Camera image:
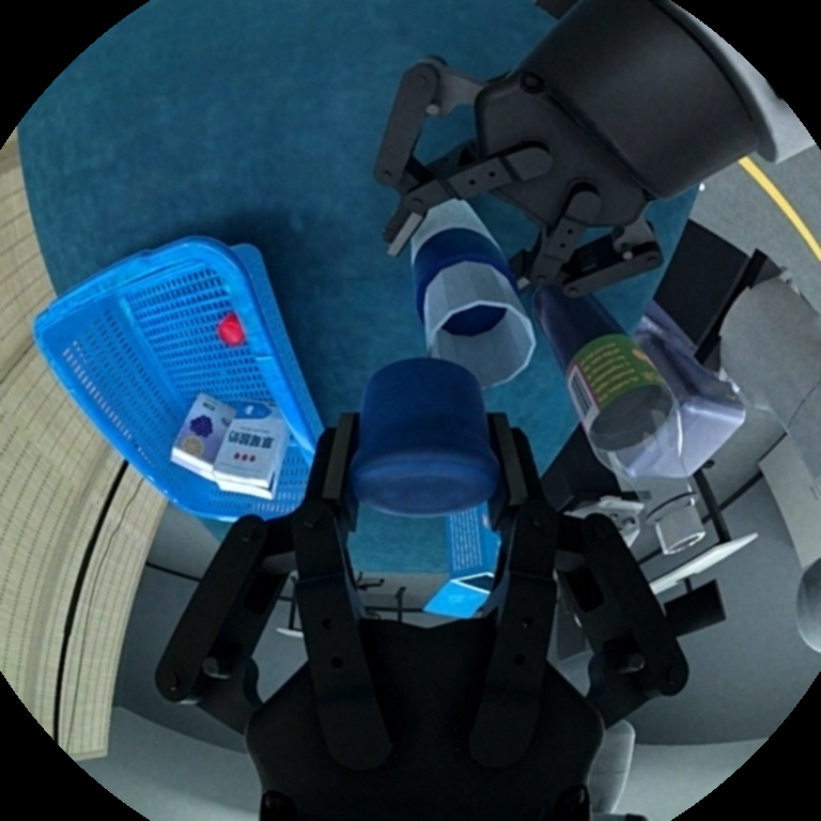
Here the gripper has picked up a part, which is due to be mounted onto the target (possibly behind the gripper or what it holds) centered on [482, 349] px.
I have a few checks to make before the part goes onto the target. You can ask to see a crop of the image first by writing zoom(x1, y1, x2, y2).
zoom(200, 220, 560, 580)
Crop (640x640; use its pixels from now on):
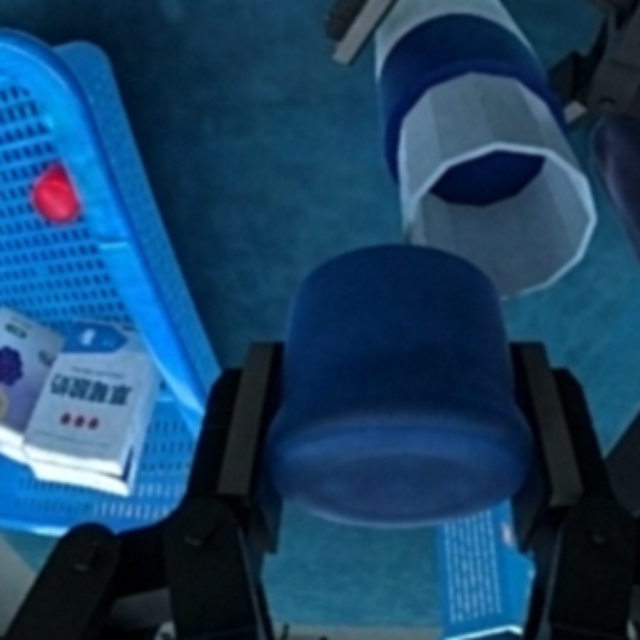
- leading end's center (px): x=396, y=320
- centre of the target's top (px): x=502, y=229
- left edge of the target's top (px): x=404, y=242
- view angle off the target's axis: 38°
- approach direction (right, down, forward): [0.00, -0.73, 0.68]
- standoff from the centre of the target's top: 5.8 mm
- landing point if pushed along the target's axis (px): x=395, y=302
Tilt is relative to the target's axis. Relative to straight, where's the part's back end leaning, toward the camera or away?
It's leaning away from the camera.
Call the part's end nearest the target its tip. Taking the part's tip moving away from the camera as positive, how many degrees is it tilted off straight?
-6°
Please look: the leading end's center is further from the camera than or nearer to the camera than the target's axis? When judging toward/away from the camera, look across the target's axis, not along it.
further
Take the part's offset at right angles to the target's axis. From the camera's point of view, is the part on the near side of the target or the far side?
The far side.
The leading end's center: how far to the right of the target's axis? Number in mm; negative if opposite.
-24.3
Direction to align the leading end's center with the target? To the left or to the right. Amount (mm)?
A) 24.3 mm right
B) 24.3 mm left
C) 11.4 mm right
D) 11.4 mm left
A
